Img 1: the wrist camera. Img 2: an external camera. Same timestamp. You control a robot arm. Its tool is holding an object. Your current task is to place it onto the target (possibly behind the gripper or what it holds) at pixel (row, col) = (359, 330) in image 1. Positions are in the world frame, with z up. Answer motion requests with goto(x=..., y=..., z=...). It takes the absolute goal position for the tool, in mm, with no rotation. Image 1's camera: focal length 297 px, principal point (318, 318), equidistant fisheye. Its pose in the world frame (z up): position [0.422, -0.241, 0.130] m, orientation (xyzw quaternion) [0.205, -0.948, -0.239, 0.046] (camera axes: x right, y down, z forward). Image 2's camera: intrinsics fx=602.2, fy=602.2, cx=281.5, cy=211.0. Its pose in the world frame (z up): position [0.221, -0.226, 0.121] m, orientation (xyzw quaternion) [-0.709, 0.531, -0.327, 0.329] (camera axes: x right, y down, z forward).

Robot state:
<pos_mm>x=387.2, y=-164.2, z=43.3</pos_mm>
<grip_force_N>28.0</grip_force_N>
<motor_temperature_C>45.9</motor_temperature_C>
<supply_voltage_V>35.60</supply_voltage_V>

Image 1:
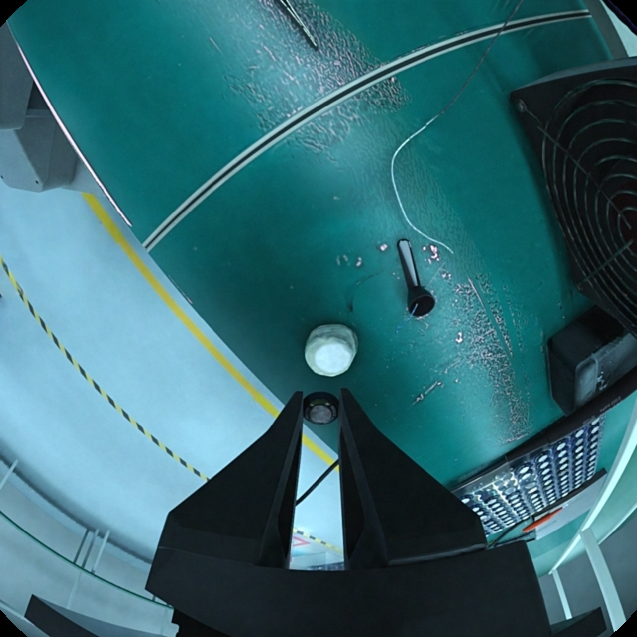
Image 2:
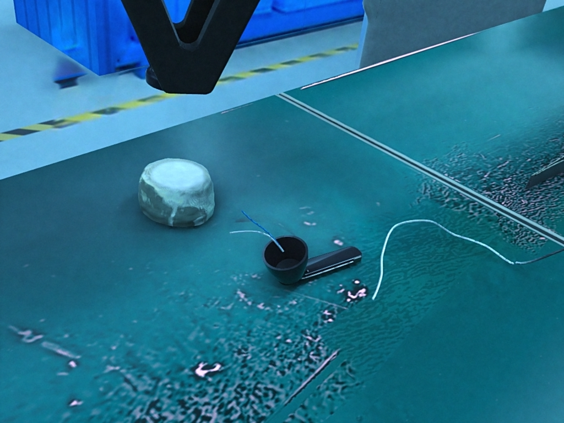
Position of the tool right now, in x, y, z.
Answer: x=387.2, y=-164.2, z=43.3
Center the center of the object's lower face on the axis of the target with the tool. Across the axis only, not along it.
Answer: goto(x=383.6, y=-167.6, z=43.3)
